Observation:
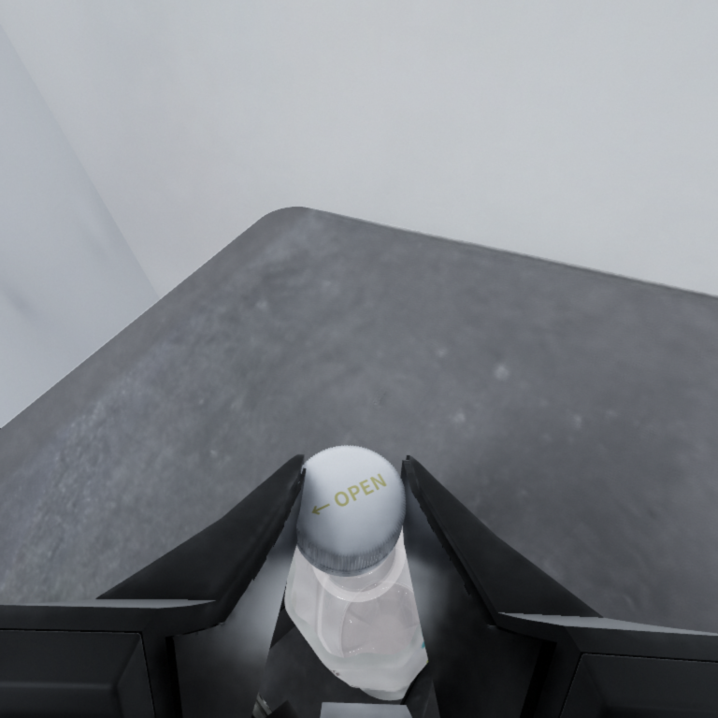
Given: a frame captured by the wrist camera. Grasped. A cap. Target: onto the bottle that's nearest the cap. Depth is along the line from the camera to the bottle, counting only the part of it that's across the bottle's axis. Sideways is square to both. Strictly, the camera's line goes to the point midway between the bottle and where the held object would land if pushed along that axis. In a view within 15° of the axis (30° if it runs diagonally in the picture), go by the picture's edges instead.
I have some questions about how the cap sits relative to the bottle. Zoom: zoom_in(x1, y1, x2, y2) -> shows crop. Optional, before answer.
zoom_in(260, 450, 440, 630)
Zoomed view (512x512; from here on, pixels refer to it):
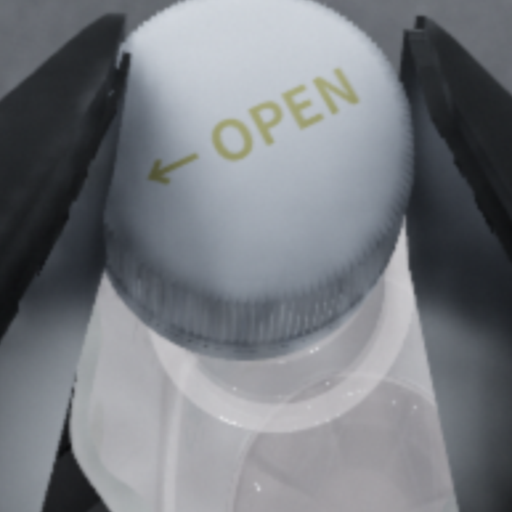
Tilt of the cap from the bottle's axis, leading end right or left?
Left
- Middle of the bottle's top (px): x=265, y=237
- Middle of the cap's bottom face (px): x=244, y=197
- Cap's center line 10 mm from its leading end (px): x=249, y=152
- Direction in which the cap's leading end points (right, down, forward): [-0.06, 0.69, 0.72]
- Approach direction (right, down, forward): [0.11, 0.65, 0.75]
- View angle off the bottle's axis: 20°
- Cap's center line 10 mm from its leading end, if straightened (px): x=230, y=157
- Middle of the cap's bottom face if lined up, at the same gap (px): x=250, y=194
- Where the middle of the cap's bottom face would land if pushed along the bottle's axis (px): x=260, y=240
